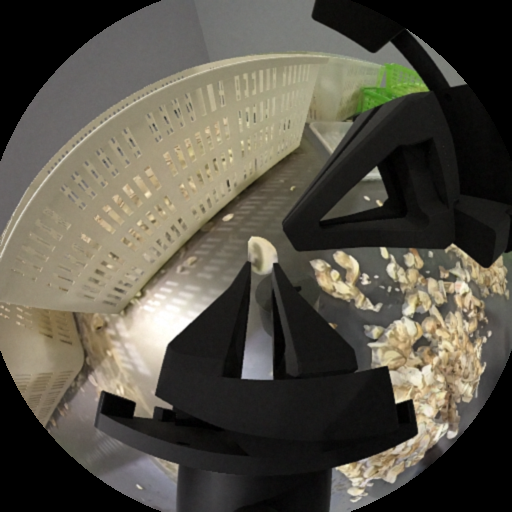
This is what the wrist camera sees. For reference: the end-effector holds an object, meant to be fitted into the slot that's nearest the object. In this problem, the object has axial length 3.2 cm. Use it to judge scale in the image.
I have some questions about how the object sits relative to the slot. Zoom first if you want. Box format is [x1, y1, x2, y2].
[220, 190, 370, 340]
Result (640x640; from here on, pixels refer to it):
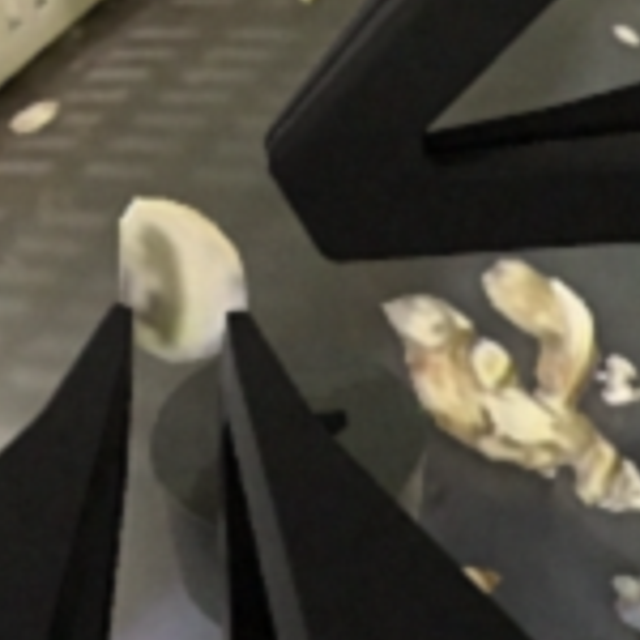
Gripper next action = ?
Swing the object's tail end 11° away from the camera, pivoting on its leading end. Shift the object 14.0 mm right and 5.6 mm away from the camera. Then slide it straight in.
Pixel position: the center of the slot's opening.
(286, 428)
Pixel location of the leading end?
(191, 358)
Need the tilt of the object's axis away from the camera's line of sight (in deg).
40
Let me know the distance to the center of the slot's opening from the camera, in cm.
14.3 cm
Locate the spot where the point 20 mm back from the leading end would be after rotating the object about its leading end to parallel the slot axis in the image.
(172, 248)
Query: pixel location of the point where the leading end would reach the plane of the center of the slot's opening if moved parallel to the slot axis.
(209, 461)
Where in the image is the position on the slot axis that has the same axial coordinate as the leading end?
(278, 324)
